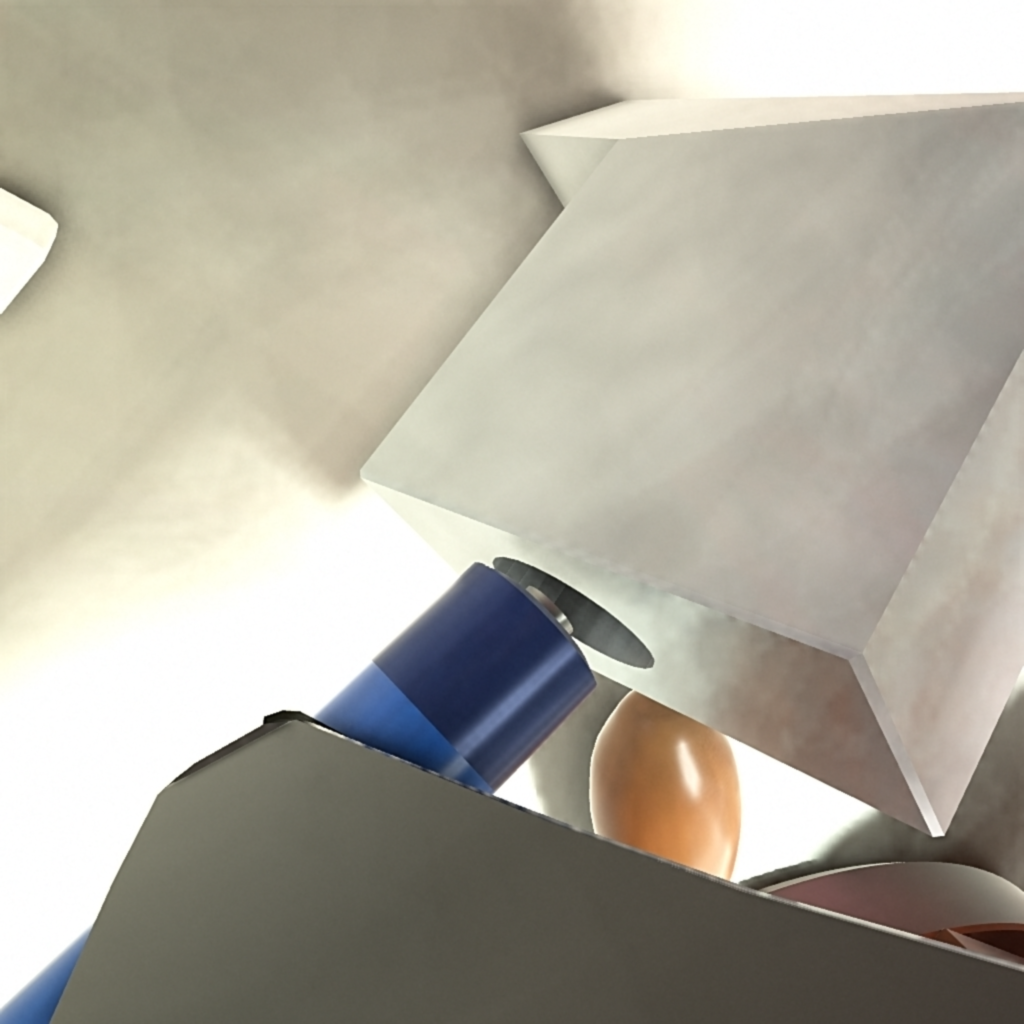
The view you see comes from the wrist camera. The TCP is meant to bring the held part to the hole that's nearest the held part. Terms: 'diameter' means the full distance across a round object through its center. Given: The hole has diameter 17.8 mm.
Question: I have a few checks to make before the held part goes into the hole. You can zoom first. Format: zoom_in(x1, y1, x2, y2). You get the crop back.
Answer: zoom_in(290, 370, 900, 980)
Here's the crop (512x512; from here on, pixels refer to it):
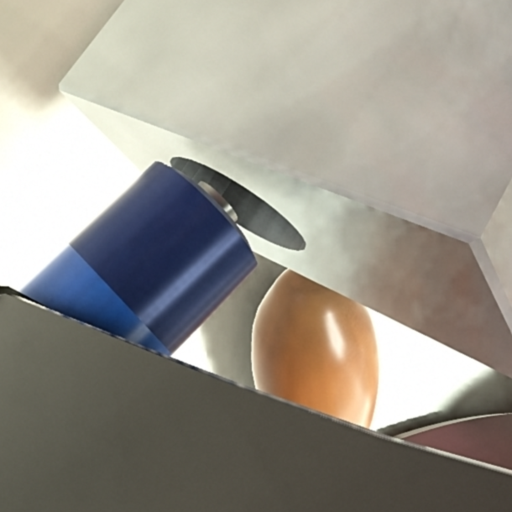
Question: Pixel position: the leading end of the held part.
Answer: (218, 200)
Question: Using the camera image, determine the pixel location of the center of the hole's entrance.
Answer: (236, 204)
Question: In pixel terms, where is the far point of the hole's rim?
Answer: (226, 217)
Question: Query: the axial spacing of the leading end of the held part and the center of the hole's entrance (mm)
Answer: 2.7 mm
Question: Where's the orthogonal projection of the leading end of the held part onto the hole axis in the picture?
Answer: (223, 224)
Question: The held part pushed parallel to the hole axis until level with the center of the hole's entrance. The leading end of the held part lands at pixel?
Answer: (233, 178)
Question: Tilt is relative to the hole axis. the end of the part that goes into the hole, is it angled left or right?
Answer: right
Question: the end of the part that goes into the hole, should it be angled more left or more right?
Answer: left
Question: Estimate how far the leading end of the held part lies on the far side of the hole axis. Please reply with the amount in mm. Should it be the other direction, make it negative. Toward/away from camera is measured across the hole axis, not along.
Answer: -9.2
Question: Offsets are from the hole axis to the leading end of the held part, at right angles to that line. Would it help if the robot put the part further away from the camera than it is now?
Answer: Yes
